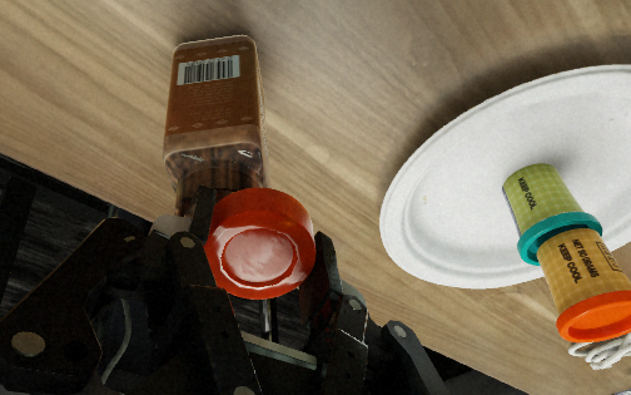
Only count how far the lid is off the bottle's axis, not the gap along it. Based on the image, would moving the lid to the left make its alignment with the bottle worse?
No
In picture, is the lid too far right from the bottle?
Yes
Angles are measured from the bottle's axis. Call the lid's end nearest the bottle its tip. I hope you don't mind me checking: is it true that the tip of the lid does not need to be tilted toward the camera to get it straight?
No
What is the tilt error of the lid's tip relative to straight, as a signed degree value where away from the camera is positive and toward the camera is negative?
+17°
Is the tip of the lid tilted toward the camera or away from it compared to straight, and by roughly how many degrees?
Away from the camera, 17°
